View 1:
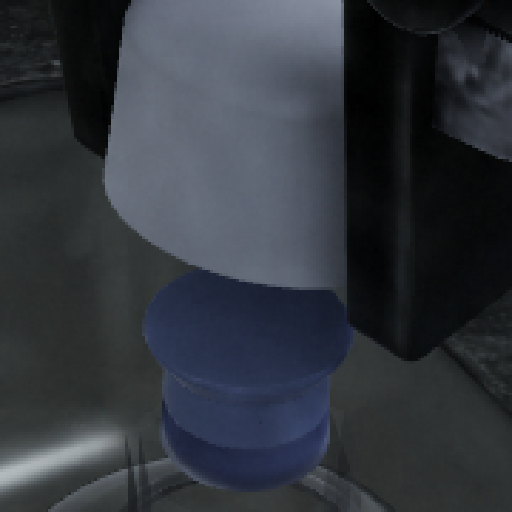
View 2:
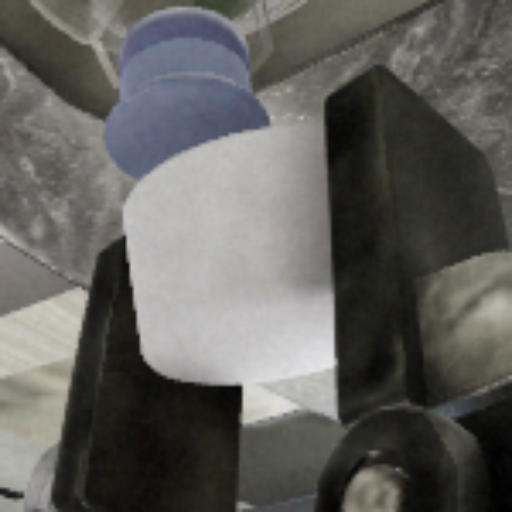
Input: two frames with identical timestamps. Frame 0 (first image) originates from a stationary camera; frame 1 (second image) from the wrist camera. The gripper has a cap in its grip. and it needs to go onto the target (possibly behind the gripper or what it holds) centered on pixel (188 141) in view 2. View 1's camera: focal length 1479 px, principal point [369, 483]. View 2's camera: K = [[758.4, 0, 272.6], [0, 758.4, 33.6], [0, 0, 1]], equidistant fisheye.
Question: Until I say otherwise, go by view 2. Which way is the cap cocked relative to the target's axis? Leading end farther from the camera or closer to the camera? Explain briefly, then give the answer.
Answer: If it were straight, the cap would be seen about 55° from end-on
It's seen about 63° from end-on
Its back end leans 63 - 55 = 8° farther from the camera, so its leading end points closer to the camera
Answer: Closer
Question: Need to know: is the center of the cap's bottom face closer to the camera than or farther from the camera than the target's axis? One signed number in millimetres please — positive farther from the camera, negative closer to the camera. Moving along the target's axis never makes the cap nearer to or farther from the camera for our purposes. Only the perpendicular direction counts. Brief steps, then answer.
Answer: View 2: leading end at [260, 201], target at [188, 141]
View 1: leading end at [267, 201], target at [249, 320]
Let g be the gap along the axis, d the offset away from view 2's camera, and s the offset to the right in view 2
s ≈ 7.8 mm
In view 2 it looks 7.5 mm out along the axis: 0.77 g + 0.64 d - 0.03 s = 7.5
In view 1 it looks 1.4 mm across the axis (right is positive): 1.0 d - 0.03 s = 1.4
Solving: g = 8.7 mm, d = 1.6 mm
Answer: +1.6
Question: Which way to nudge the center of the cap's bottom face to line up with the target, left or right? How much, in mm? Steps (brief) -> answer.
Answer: Leading end at [260, 201], target at [188, 141]
Gap along the axis ≈ 8.8 mm
Pushed straight on, it lands at [252, 143]
Its miss has a component of 63.6 px right
Scale that way ≈ 8.15 px/mm
Offset = 63.6 / 8.15 = 7.8 mm
Answer: Left, 7.8 mm
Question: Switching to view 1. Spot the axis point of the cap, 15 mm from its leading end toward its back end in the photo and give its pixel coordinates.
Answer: [295, 58]
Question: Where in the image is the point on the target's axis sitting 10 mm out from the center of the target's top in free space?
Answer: [252, 235]
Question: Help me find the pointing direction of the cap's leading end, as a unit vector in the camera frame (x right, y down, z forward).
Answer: [-0.21, 0.76, 0.61]
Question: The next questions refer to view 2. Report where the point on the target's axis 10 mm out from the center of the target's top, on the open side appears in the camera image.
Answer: [193, 209]
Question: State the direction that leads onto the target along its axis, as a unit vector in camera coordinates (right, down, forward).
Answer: [-0.12, -0.67, 0.73]
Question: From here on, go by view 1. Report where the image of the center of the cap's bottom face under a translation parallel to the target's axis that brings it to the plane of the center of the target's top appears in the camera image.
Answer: [264, 274]
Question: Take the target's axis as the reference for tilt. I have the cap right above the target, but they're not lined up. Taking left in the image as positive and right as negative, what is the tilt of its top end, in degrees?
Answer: -7°
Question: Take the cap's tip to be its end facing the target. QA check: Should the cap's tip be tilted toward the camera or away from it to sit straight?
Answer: The tip should be tilted 4° away from the camera.
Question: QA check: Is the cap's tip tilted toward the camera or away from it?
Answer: The tip is tilted 4° toward the camera.
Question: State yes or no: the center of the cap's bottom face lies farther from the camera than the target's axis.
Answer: Yes
